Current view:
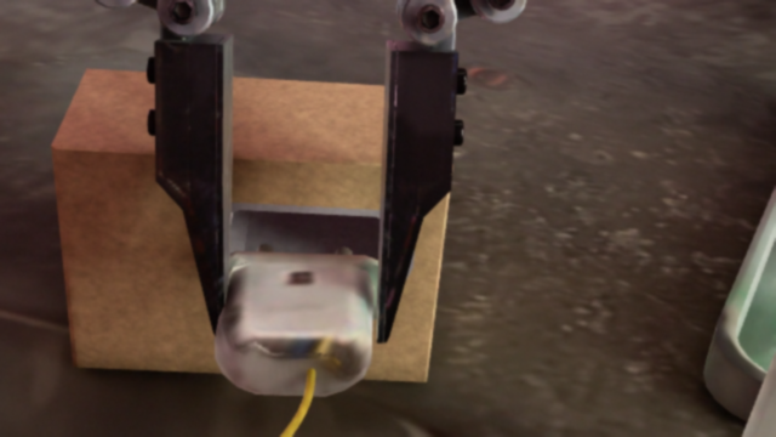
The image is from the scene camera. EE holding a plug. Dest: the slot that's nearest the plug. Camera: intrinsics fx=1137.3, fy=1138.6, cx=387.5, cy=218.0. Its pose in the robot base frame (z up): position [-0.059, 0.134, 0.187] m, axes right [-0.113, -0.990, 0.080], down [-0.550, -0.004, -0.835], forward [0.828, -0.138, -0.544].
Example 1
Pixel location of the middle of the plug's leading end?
(305, 250)

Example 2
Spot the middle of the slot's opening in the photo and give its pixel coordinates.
(306, 249)

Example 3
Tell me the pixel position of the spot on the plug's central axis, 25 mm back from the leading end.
(298, 302)

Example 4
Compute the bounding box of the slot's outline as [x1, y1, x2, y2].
[215, 210, 398, 285]

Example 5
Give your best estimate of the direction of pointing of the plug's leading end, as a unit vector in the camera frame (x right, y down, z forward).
[-0.02, -0.41, 0.91]

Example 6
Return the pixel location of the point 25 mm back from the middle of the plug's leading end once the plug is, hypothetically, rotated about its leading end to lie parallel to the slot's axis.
(300, 318)

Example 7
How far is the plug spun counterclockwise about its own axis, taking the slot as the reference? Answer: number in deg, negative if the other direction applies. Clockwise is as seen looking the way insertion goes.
1

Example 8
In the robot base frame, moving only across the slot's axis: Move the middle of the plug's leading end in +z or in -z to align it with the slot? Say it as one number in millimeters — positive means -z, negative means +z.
0.5

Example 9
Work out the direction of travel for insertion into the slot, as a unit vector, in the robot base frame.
[1.00, -0.09, 0.00]

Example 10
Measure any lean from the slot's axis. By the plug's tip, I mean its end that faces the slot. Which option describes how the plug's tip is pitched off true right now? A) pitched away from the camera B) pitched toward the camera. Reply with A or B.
A

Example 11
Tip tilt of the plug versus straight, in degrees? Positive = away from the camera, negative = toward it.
+9°

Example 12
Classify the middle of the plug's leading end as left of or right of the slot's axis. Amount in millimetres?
0.3 mm left

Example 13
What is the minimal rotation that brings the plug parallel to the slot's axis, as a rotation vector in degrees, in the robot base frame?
[-1, -9, 1]

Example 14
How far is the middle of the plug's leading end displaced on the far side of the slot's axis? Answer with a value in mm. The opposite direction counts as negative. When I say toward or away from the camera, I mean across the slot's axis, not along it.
-0.5

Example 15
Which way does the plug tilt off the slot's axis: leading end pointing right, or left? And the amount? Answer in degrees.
1 degree right
